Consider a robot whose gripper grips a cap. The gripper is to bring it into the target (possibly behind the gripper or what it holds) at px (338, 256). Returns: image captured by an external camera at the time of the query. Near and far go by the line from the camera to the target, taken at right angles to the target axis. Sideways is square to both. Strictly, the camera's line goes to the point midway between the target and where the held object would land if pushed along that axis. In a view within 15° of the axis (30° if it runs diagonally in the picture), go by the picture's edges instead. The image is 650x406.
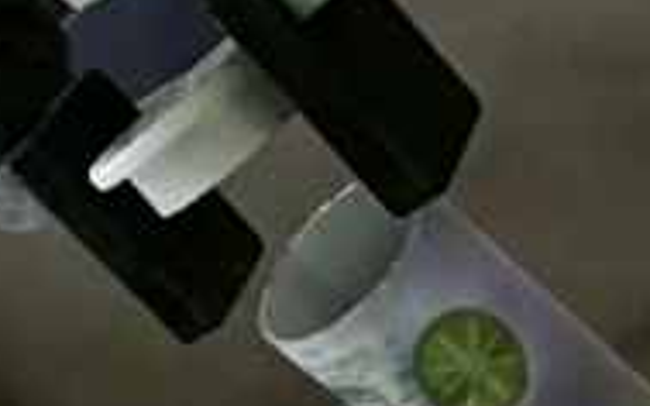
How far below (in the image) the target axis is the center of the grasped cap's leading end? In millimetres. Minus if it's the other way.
-2.8
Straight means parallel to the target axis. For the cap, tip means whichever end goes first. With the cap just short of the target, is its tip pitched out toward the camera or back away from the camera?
Out toward the camera
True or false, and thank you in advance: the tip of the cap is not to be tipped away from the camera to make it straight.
False
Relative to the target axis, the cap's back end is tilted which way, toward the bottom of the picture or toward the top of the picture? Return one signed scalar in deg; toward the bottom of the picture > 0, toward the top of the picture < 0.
-9
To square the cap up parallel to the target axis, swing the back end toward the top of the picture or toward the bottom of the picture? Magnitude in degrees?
9 deg down
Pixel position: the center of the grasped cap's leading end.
(241, 146)
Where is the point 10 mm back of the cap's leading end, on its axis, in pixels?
(191, 88)
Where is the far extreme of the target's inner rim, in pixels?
(306, 228)
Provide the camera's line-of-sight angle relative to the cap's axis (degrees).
83
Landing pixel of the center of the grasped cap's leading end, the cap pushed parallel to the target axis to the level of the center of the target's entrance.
(352, 241)
